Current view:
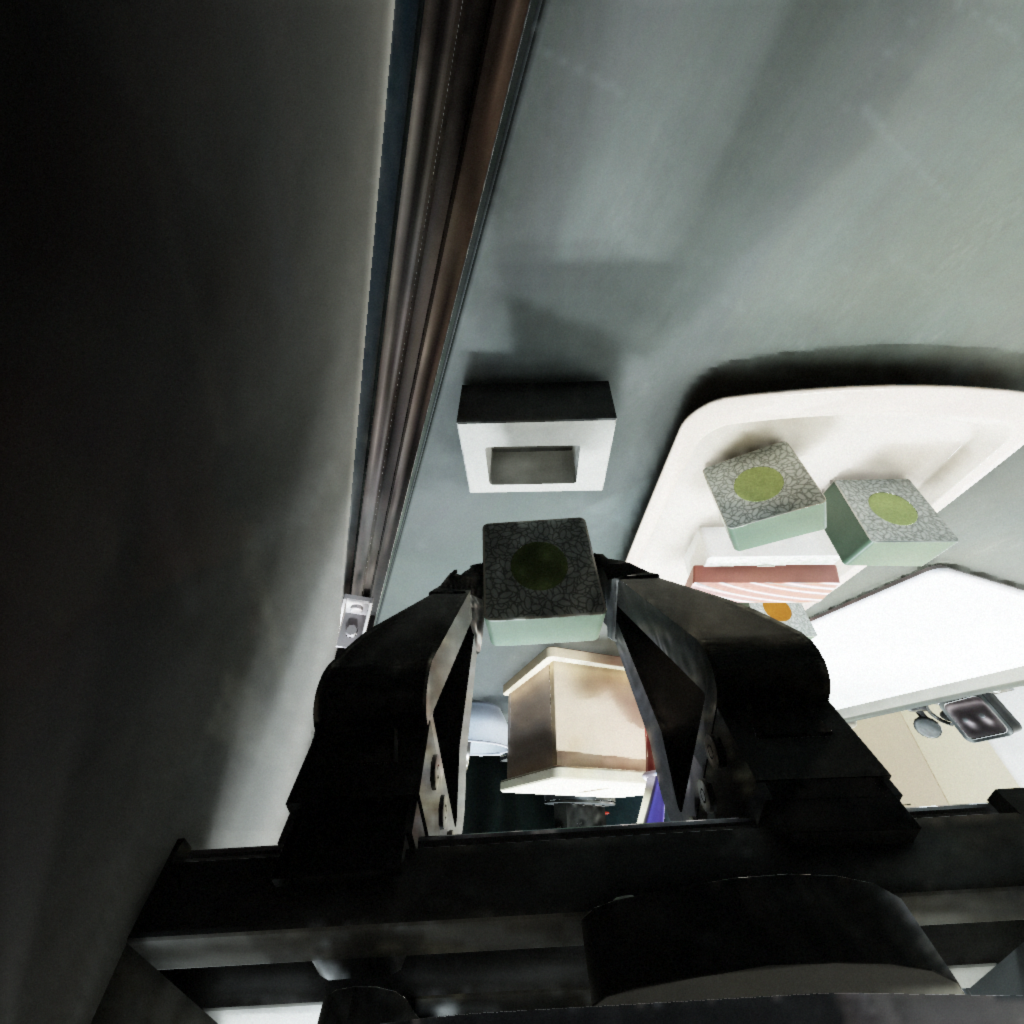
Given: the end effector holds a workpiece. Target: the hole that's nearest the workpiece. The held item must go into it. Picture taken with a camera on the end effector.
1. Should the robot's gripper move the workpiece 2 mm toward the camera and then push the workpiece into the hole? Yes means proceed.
No. Swing the workpiece's back end 3 degrees left, pivoting on its leading end. Then make that move, and guide it straight in.
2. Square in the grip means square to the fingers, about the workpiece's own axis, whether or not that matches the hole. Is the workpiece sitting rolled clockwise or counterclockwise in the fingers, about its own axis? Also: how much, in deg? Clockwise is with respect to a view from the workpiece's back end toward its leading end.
1 degree counterclockwise
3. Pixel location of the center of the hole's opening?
[532, 466]
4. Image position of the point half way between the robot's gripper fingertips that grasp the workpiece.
[537, 568]
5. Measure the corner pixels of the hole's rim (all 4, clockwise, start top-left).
[484, 447], [580, 445], [575, 483], [489, 484]
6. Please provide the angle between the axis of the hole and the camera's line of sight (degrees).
45
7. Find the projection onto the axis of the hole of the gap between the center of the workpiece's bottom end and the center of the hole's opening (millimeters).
34
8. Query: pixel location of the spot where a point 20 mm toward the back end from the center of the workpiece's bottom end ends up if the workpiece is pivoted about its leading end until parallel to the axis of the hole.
[534, 583]
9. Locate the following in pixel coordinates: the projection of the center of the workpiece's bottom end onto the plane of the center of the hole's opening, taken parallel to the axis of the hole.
[532, 470]
